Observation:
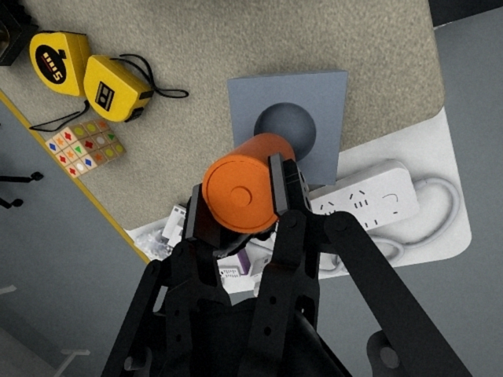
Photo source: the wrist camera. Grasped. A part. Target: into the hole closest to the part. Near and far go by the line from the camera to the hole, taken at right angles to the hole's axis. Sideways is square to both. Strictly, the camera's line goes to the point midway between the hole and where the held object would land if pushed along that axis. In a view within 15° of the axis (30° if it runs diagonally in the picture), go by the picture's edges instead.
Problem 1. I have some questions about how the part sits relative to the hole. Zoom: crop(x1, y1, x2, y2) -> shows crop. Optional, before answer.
crop(170, 40, 390, 260)
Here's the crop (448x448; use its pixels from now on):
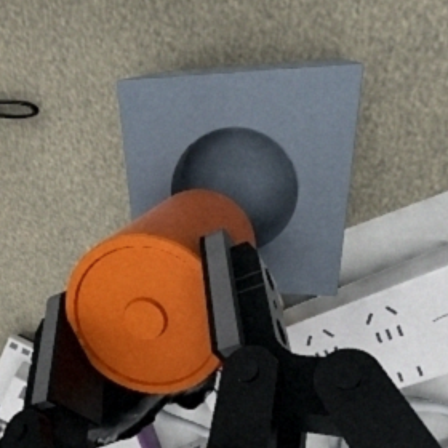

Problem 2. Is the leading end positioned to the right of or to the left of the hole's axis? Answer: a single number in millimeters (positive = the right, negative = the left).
-3.5

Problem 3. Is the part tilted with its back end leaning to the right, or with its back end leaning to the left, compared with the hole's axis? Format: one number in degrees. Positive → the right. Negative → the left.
-3

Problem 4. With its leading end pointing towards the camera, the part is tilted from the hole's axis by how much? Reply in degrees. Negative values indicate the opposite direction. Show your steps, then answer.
If it were straight, the part would be seen about 24° from end-on
It's seen about 18° from end-on
Its back end leans 24 - 18 = 6° nearer to the camera, so its leading end points further from the camera
Answer: -6

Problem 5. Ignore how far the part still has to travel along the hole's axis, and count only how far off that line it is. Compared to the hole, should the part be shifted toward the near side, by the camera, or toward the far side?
Toward the near side, 24.8 mm.

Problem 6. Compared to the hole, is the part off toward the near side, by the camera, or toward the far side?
Toward the far side, 24.8 mm.

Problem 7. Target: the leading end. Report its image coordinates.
x=199, y=245

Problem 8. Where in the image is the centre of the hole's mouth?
x=232, y=194

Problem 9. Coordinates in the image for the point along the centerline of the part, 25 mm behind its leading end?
x=186, y=262

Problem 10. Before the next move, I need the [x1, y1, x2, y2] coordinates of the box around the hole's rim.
[171, 127, 297, 252]

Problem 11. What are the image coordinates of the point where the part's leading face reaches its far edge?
x=177, y=291

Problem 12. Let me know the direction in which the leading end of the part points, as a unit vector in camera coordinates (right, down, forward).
[0.25, -0.37, 0.89]

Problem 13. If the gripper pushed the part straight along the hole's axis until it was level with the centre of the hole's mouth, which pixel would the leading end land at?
x=201, y=240

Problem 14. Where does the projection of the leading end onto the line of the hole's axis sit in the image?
x=230, y=198
